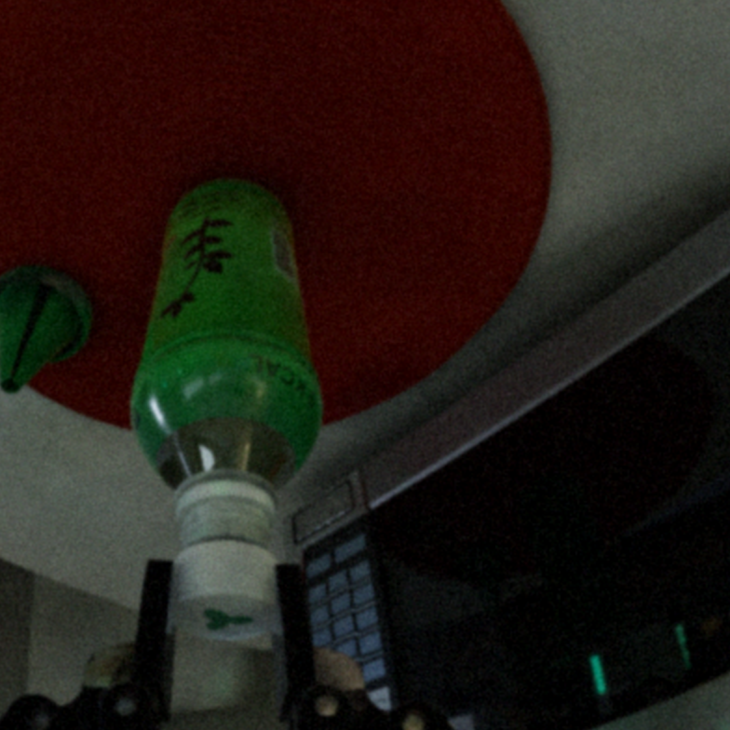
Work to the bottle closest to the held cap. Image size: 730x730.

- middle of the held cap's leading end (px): [225, 567]
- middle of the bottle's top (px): [226, 556]
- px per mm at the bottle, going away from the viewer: 1.7
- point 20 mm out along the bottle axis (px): [226, 619]
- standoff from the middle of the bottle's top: 5.6 mm
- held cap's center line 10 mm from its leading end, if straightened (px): [225, 599]
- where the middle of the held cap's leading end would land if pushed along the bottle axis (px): [225, 551]
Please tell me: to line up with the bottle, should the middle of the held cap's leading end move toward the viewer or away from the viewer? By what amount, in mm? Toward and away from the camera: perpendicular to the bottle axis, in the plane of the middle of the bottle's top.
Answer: 3.2 mm away
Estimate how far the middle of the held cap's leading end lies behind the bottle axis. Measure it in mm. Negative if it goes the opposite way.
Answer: -3.2
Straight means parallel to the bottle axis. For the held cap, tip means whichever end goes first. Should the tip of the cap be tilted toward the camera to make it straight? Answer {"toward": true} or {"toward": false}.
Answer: {"toward": true}
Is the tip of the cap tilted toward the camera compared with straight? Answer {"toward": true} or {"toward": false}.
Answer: {"toward": false}
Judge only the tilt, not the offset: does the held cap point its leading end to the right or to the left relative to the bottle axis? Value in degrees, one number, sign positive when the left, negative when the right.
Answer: -1
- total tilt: 2°
